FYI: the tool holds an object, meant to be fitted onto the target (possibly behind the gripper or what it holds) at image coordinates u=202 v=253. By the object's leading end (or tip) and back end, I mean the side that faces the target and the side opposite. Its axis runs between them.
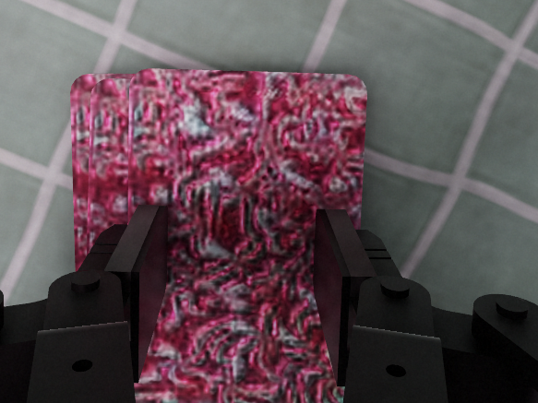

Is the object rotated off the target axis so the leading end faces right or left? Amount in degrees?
left, 0.2 deg

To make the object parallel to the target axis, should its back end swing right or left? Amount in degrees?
left, 0.2 deg

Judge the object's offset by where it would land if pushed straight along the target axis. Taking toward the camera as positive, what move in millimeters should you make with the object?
-3.3 mm

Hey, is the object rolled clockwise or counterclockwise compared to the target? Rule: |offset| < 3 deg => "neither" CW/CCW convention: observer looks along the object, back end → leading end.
neither

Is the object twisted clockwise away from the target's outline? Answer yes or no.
No
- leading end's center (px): (201, 243)
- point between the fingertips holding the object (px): (241, 255)
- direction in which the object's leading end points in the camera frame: [-0.05, -0.11, 0.99]
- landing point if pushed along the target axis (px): (201, 240)
